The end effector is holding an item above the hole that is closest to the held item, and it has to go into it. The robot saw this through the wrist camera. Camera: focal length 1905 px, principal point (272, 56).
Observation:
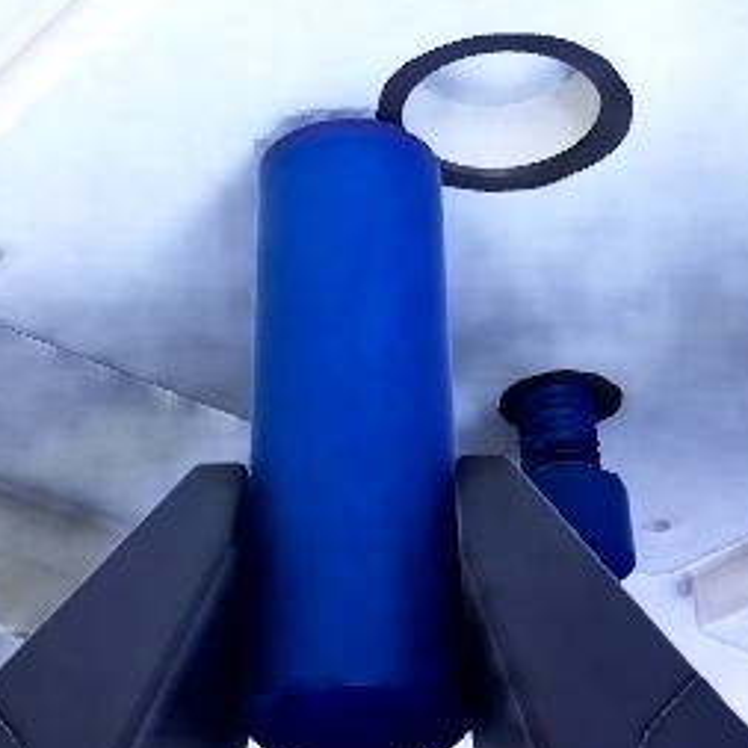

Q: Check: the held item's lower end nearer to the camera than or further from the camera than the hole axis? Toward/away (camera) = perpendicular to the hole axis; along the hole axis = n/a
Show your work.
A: Leading end at (348, 172), hole at (501, 116)
Gap along the axis ≈ 2.5 mm
Pushed straight in, it lands at (348, 150)
Its miss has a component of 26.0 px further from the camera
Scale that way ≈ 7.09 px/mm
Offset = 26.0 / 7.09 = 3.7 mm
=> Further
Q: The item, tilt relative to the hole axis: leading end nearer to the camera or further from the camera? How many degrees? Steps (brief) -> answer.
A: If it were straight, the item would be seen about 53° from end-on
It's seen about 52° from end-on
Its back end leans 53 - 52 = 1° nearer to the camera, so its leading end points further from the camera
=> Further, 1°
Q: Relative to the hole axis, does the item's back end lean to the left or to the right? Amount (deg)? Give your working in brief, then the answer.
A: Leading end at (348, 172)
30 mm back along its center line: (356, 482)
If it were straight, that would be at (355, 486)
The difference has a component of 1.3 px to the right
At about 13.04 px/mm, that's 1.3 / 13.04 = 0.1 mm
Its back end leans asin(0.1 / 30) = 0° that way
=> 0°
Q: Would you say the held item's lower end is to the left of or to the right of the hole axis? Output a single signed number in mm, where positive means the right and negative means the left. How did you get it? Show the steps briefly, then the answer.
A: Leading end at (348, 172), hole at (501, 116)
Gap along the axis ≈ 2.5 mm
Pushed straight in, it lands at (348, 150)
Its miss has a component of 154.7 px to the left
Scale that way ≈ 11.56 px/mm
Offset = 154.7 / 11.56 = 13.4 mm
=> -13.4
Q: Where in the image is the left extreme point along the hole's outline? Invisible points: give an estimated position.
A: (400, 121)
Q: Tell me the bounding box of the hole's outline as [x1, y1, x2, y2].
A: [401, 52, 601, 176]
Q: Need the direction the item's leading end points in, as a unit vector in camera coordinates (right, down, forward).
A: [0.01, -0.75, 0.66]
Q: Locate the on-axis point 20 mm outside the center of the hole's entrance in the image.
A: (518, 314)
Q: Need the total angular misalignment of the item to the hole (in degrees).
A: 1°
